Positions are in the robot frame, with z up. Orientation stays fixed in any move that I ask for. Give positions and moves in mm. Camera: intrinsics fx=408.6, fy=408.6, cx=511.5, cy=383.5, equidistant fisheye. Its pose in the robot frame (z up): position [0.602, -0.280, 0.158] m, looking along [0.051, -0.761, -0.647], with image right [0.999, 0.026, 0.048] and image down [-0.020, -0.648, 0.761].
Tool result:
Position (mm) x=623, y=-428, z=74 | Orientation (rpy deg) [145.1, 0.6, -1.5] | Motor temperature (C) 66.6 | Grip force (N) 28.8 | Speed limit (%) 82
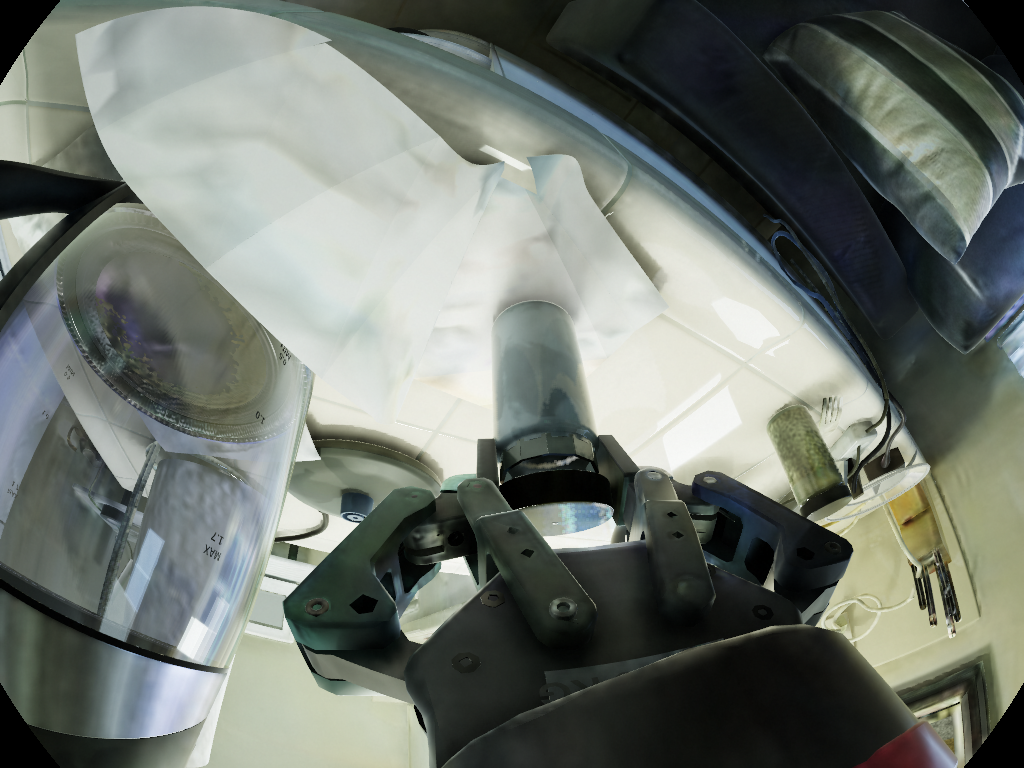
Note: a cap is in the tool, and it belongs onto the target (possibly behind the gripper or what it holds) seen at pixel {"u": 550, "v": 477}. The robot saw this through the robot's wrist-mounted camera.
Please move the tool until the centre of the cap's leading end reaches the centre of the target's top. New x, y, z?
x=623, y=-428, z=68
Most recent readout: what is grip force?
28.8 N
